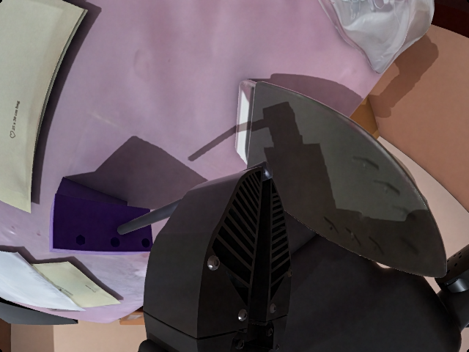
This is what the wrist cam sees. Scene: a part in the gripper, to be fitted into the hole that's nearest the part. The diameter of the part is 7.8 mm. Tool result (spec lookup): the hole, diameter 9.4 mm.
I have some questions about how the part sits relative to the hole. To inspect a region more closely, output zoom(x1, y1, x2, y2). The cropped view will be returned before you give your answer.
zoom(50, 210, 150, 310)
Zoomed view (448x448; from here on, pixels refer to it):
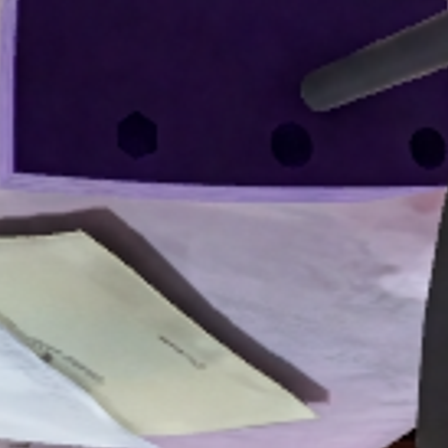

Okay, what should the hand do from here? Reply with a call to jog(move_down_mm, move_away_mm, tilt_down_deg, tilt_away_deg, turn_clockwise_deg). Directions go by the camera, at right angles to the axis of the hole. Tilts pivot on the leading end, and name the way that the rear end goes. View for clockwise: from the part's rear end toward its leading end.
jog(8.3, -5.9, 0, -1, 0)
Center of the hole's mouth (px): (291,145)
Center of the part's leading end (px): (316,91)
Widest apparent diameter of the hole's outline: 48 px
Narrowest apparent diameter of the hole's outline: 41 px
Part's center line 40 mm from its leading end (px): (413,52)
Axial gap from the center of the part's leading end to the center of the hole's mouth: 8.9 mm
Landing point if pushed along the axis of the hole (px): (300,98)
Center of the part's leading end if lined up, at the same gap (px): (307,140)
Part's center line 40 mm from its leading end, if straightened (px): (409,52)
